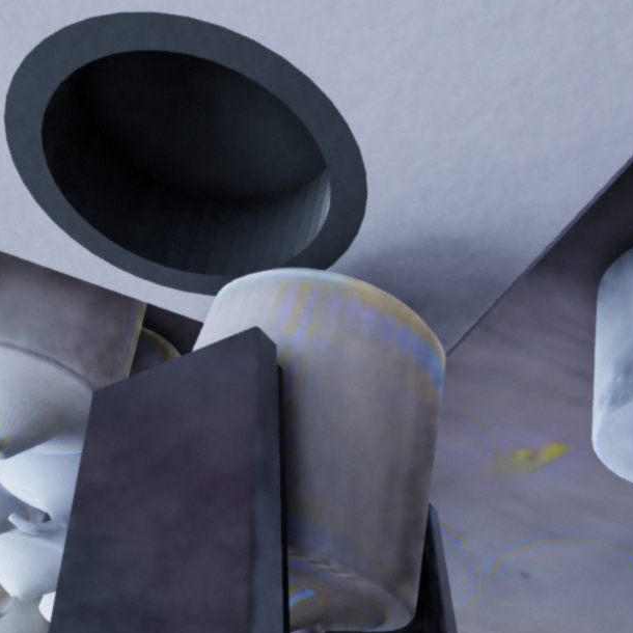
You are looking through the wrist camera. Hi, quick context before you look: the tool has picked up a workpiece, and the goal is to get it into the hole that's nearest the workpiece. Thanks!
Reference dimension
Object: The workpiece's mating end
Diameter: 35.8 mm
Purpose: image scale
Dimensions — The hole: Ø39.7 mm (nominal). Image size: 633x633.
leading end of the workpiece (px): (330, 330)
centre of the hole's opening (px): (186, 177)
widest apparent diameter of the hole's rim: 300 px
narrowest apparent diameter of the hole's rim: 208 px
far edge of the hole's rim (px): (173, 268)
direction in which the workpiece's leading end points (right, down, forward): [0.26, -0.85, 0.46]
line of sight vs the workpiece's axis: 61 degrees
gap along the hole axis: 9.5 mm
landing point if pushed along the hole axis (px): (339, 280)
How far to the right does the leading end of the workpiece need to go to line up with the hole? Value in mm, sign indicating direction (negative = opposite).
-24.9
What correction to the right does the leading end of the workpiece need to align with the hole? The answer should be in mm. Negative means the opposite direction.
-24.9
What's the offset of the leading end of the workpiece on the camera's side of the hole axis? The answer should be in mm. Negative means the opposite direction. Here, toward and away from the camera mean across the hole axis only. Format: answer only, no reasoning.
-12.4
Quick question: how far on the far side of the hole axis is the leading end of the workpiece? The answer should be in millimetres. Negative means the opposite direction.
12.4
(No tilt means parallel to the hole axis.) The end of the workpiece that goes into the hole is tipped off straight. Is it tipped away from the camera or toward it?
toward
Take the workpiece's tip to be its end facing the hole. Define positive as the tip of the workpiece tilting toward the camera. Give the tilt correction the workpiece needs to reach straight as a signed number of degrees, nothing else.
-8
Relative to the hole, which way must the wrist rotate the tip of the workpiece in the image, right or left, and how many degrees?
Left, 4 degrees
